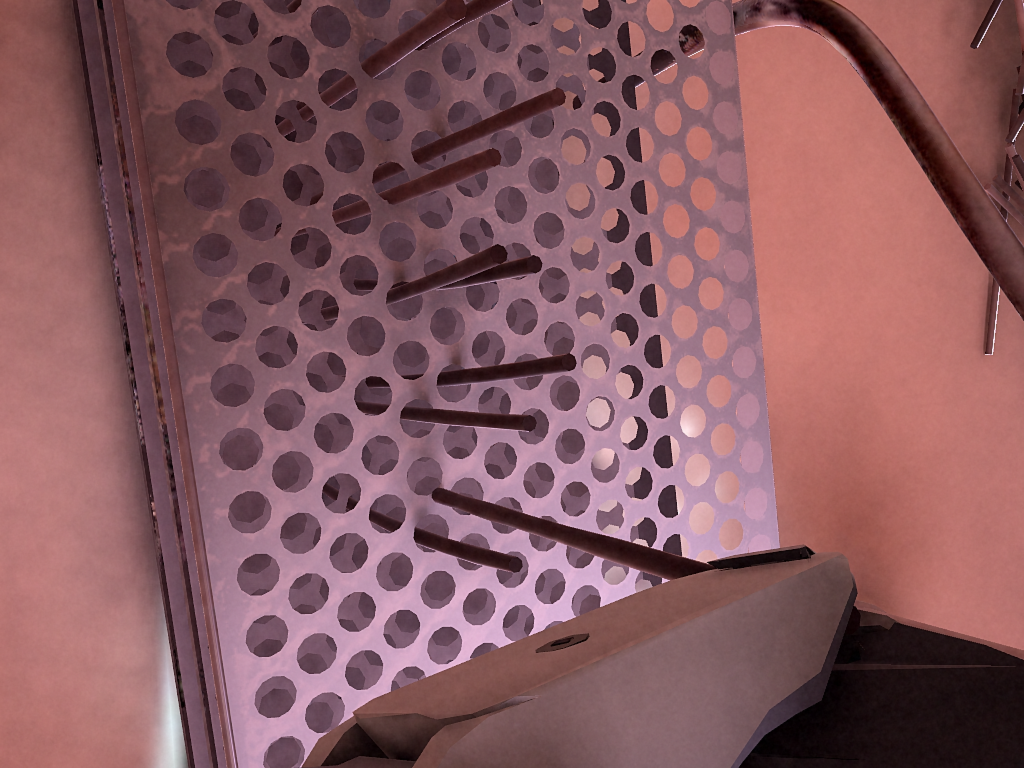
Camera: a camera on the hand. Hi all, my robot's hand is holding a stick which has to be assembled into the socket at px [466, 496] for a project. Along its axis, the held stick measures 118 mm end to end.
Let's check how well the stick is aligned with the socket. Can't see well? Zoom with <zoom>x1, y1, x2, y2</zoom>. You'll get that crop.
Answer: <zoom>340, 390, 540, 590</zoom>
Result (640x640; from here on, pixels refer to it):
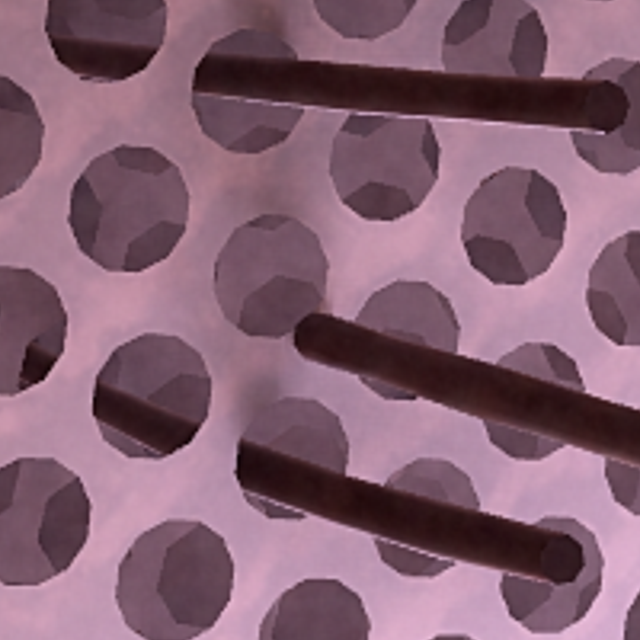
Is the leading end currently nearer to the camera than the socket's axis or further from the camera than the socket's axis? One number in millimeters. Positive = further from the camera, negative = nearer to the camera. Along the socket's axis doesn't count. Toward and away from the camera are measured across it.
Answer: -6
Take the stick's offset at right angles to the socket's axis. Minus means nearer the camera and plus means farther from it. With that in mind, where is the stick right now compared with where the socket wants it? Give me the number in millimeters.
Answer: -6 mm
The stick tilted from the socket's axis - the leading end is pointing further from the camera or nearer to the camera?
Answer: Further
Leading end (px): (316, 337)
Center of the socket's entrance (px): (405, 340)
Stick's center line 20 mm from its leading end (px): (425, 370)
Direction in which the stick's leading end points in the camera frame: [-0.39, 0.01, 0.92]
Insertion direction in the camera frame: [-0.50, -0.02, 0.87]
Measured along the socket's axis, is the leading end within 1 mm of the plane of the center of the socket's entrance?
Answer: Yes
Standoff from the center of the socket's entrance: 0 mm
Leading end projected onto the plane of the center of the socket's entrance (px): (314, 336)
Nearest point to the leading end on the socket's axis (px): (407, 341)
